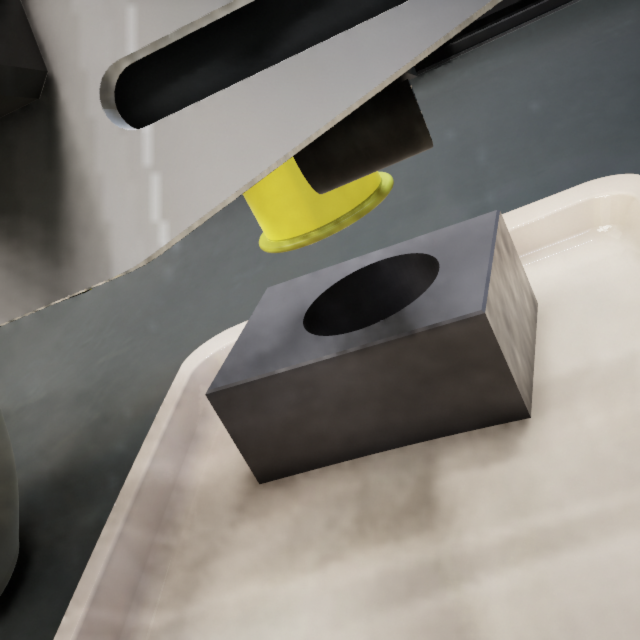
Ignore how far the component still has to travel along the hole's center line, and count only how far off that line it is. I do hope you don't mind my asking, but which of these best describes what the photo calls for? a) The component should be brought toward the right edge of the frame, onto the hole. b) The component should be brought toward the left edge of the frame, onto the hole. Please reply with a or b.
a
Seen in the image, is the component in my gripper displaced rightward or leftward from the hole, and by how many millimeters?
Leftward, 1.0 mm
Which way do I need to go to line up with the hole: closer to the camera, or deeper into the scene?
Closer to the camera.
